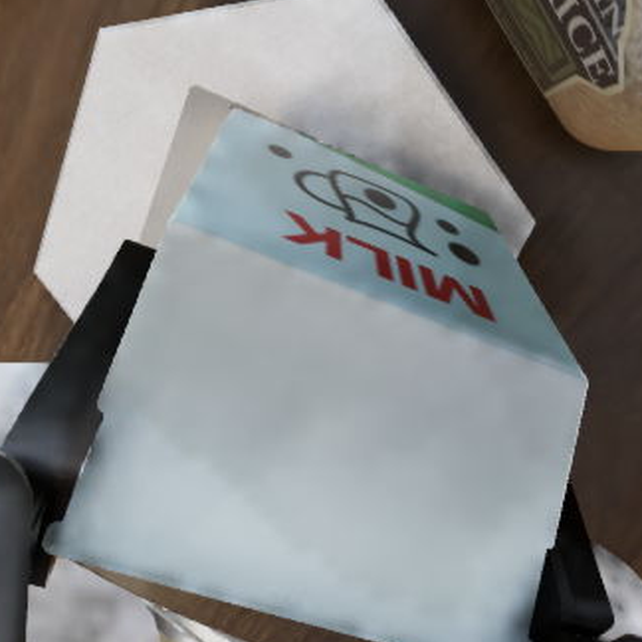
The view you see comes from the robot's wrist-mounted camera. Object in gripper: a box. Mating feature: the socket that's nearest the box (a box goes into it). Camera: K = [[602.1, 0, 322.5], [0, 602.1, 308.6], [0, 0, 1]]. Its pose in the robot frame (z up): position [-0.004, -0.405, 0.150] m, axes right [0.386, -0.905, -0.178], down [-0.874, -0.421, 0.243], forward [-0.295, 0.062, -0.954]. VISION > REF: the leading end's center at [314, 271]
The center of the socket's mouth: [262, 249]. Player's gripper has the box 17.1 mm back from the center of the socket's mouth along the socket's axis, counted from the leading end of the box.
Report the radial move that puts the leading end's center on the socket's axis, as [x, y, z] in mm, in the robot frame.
[-4.9, 15.3, 0.0]
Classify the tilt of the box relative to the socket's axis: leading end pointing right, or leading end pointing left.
left
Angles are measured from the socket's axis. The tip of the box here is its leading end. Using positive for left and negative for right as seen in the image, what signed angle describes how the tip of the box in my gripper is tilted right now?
9°
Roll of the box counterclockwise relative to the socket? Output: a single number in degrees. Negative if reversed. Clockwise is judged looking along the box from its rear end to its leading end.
-1
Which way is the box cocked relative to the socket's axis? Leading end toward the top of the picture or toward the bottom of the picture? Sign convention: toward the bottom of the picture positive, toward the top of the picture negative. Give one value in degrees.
-16
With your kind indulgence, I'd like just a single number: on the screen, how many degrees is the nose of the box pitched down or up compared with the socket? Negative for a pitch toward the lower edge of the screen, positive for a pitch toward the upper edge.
+16°
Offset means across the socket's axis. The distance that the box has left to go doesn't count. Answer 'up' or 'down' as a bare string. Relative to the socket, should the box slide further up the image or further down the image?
up
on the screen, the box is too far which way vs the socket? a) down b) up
a
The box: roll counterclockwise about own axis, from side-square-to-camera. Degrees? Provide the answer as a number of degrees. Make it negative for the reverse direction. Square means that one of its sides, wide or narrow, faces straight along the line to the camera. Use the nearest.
-20
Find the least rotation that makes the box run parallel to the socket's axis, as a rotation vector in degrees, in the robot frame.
[-15, 11, 0]
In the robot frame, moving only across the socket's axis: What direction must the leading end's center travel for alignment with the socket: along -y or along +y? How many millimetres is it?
+y, 15.3 mm
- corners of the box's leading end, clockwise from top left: [232, 103], [488, 210], [377, 397], [159, 325]
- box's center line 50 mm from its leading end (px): [308, 442]
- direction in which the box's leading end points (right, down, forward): [0.01, -0.51, 0.86]
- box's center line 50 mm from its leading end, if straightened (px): [239, 344]
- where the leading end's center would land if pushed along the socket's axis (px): [329, 257]
